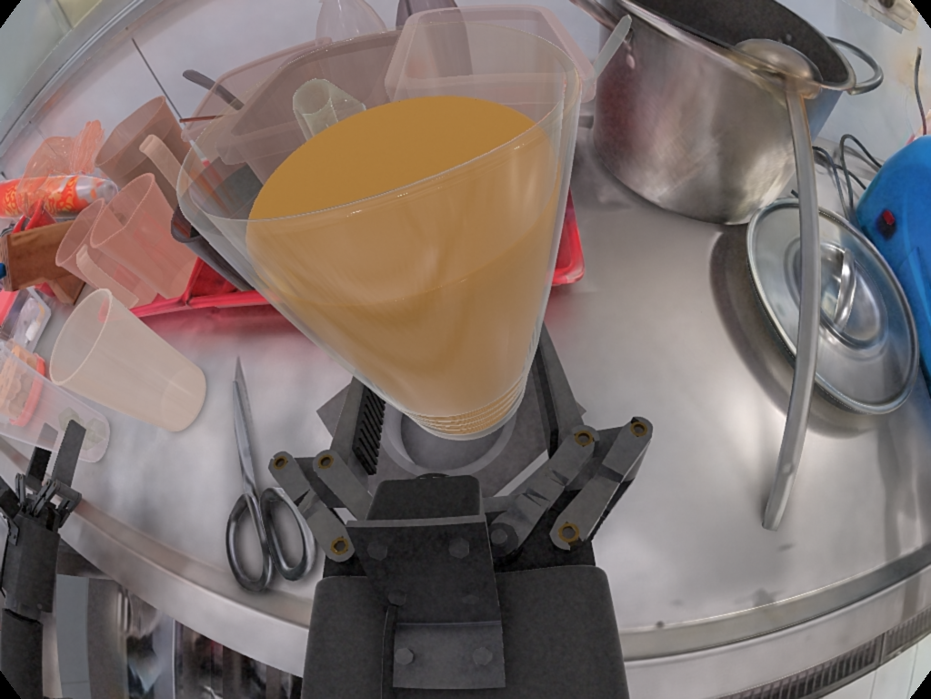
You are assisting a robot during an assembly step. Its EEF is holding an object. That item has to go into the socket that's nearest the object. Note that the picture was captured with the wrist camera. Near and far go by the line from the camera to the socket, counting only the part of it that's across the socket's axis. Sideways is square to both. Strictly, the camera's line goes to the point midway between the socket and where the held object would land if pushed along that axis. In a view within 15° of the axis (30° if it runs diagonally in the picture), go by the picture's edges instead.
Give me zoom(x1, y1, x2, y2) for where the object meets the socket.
zoom(230, 30, 810, 610)
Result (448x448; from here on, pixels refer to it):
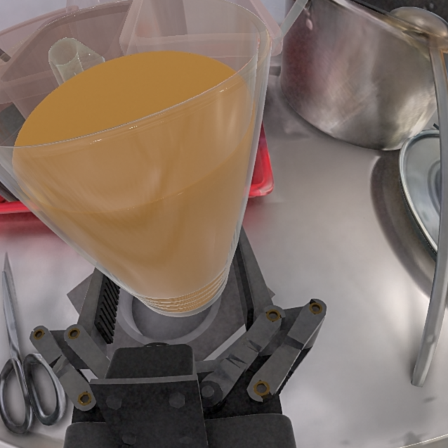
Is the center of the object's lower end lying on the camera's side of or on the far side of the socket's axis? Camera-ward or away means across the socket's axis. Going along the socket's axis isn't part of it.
far side
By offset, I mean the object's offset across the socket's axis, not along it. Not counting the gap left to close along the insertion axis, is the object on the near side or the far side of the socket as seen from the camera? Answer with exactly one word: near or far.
far
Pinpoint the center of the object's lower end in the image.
(180, 272)
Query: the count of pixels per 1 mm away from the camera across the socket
1.3
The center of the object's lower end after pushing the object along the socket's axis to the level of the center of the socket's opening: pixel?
(183, 279)
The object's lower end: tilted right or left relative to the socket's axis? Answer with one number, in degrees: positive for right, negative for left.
-1
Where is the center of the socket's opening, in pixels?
(164, 291)
